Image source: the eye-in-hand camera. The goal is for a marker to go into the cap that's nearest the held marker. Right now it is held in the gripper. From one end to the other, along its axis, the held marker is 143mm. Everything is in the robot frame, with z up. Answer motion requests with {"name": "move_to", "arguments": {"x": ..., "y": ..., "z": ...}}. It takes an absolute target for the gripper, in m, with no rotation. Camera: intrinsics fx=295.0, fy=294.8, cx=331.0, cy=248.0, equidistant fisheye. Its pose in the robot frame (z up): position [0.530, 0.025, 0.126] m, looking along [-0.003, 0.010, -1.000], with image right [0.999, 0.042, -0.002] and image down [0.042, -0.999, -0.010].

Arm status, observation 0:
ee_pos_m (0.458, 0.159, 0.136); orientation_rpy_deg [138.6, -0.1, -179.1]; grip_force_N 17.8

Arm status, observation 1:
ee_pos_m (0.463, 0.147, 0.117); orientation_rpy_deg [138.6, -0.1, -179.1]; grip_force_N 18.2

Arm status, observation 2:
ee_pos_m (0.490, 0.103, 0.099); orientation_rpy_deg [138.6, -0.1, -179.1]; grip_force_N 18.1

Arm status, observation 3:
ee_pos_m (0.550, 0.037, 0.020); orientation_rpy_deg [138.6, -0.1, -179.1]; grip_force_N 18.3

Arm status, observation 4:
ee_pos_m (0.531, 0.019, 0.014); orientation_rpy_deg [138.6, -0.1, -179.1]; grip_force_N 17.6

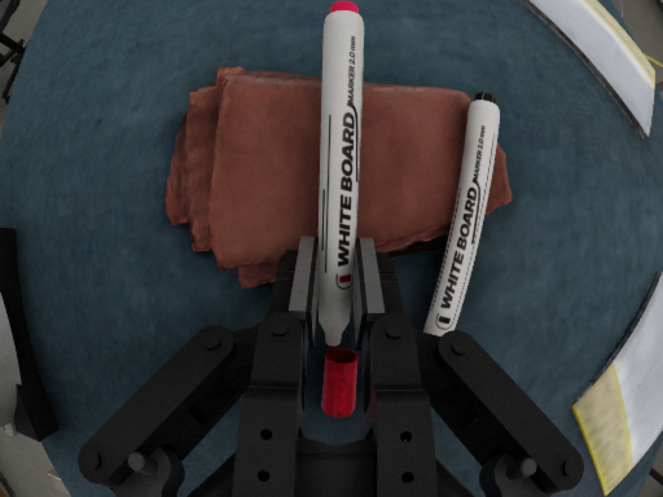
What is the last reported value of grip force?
17.6 N
